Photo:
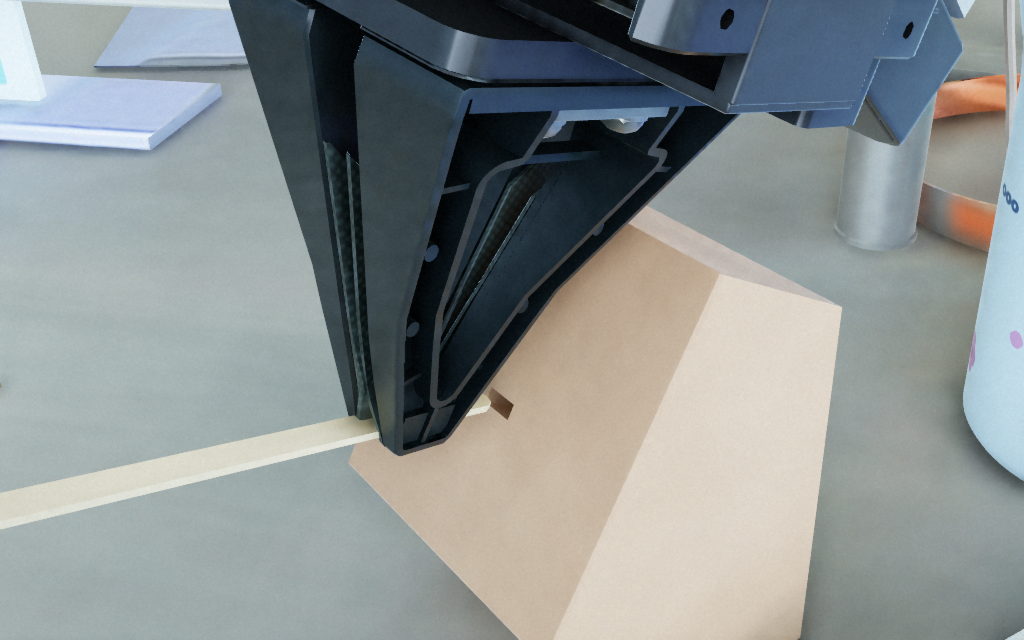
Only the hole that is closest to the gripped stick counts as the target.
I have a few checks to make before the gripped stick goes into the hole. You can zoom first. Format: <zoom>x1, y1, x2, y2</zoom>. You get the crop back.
<zoom>450, 350, 550, 450</zoom>
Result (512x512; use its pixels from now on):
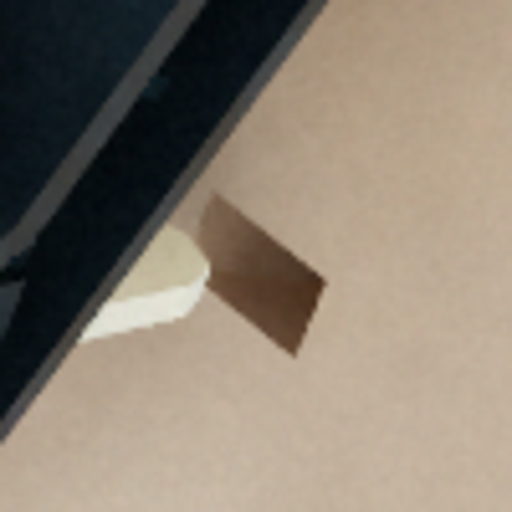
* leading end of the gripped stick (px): (182, 250)
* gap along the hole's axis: 6 mm
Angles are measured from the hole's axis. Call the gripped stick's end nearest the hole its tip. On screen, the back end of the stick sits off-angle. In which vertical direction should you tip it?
Up
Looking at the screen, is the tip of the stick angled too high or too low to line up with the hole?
Too high
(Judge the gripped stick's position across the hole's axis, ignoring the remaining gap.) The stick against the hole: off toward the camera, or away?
toward the camera
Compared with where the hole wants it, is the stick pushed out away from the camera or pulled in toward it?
Pulled in
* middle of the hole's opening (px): (253, 273)
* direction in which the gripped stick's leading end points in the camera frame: [0.67, -0.11, 0.73]
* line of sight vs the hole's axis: 47°
